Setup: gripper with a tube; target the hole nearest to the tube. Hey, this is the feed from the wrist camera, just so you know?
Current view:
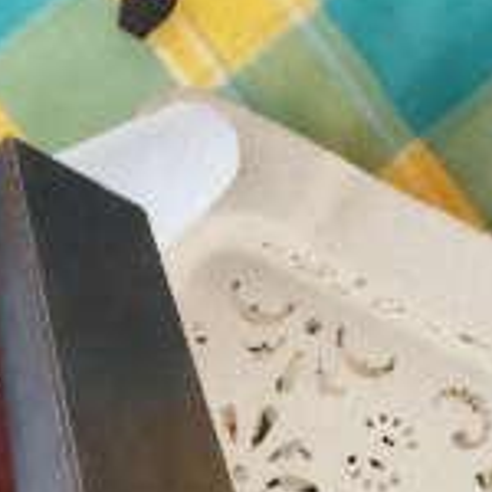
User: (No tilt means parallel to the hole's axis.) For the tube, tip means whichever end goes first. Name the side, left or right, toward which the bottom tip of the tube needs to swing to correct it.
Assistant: left
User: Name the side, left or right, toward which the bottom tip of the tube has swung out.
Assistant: right
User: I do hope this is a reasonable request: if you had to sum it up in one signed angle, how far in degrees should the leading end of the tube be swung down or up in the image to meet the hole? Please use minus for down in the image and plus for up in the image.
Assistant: -11°
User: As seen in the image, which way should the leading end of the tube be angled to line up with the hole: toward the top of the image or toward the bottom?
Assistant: bottom
